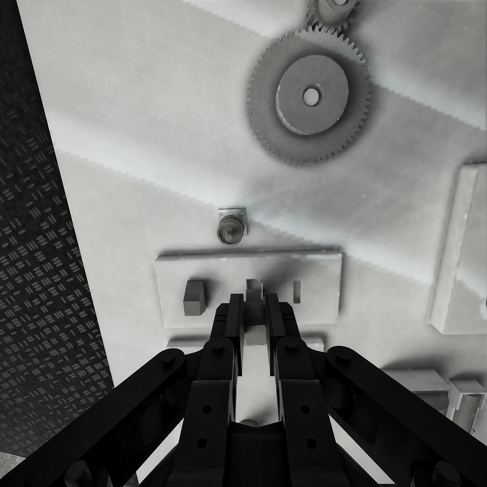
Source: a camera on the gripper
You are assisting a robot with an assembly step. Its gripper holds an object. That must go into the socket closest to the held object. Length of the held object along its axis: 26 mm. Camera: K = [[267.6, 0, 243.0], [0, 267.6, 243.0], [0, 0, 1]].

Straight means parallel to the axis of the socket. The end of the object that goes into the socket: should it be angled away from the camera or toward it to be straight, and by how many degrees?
Away from the camera, 25°
